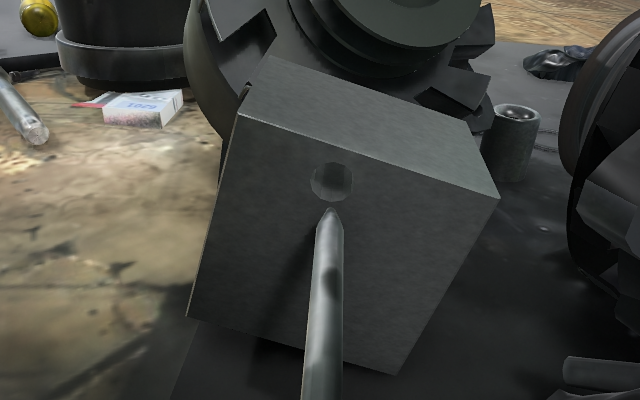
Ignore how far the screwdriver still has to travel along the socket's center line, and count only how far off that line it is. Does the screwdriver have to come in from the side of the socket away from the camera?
Yes
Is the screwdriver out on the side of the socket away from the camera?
Yes
